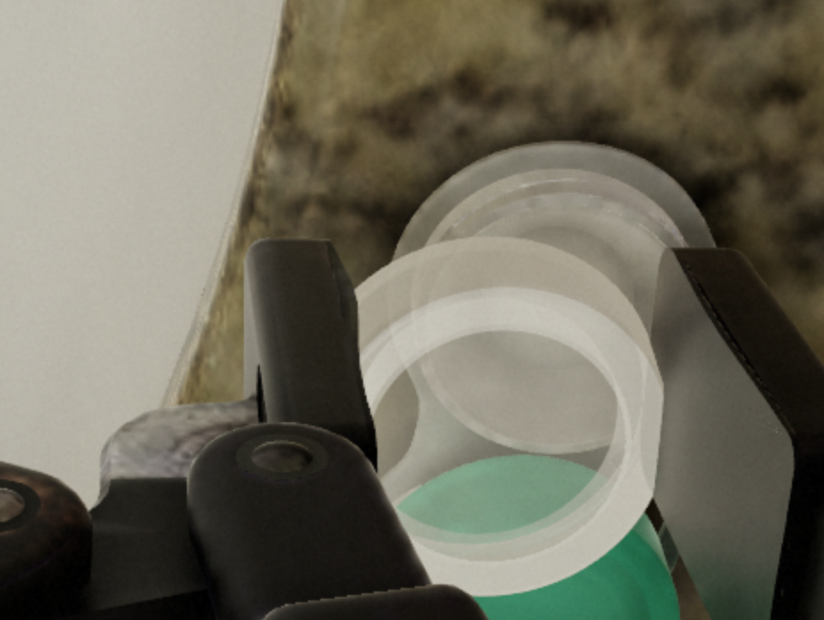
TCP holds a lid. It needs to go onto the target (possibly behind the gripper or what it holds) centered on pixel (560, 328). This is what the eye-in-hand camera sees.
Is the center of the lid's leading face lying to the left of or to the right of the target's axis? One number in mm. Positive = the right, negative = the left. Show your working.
Leading end at (479, 399), target at (560, 328)
Gap along the axis ≈ 8.8 mm
Pushed straight on, it lands at (471, 353)
Its miss has a component of 92.0 px to the left
Scale that way ≈ 10.87 px/mm
Offset = 92.0 / 10.87 = 8.5 mm
=> -8.5
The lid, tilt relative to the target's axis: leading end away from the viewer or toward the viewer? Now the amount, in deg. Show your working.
If it were straight, the lid would be seen about 29° from end-on
It's seen about 29° from end-on
Its back end leans 29 - 29 = 0°
=> 0°
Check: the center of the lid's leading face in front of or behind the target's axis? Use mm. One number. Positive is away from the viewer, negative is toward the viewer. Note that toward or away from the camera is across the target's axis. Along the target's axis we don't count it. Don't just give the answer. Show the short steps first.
Leading end at (479, 399), target at (560, 328)
Gap along the axis ≈ 8.8 mm
Pushed straight on, it lands at (471, 353)
Its miss has a component of 8.9 px away from the viewer
Scale that way ≈ 9.6 px/mm
Offset = 8.9 / 9.6 = 0.9 mm
=> 0.9
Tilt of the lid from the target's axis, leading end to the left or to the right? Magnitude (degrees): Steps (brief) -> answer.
Leading end at (479, 399)
10 mm back along its center line: (498, 455)
If it were straight, that would be at (488, 458)
The difference has a component of 10.4 px to the right
At about 11.91 px/mm, that's 10.4 / 11.91 = 0.9 mm
Its back end leans asin(0.9 / 10) = 5° that way, so its leading end points to the left
=> Left, 5°
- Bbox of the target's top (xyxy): [413, 194, 707, 455]
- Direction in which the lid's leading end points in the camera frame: [-0.03, -0.34, 0.94]
